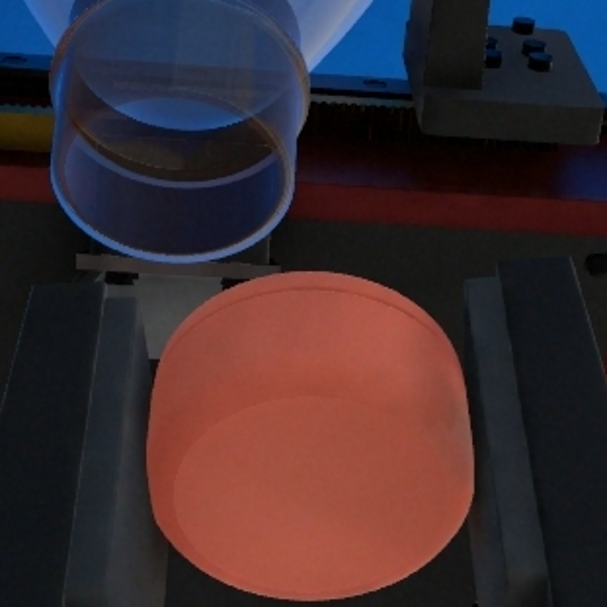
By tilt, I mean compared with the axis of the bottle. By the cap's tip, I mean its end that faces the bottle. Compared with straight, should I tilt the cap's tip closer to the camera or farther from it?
Closer to the camera.
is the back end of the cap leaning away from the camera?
no
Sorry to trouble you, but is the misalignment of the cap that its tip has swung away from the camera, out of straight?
Yes
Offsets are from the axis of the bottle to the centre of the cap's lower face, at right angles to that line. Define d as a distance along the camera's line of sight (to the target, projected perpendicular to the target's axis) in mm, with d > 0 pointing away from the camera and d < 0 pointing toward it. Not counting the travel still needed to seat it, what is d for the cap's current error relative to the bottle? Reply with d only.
3.6
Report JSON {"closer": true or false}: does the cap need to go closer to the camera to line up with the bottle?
{"closer": true}
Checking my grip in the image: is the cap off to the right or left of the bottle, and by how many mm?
Right, 14.3 mm
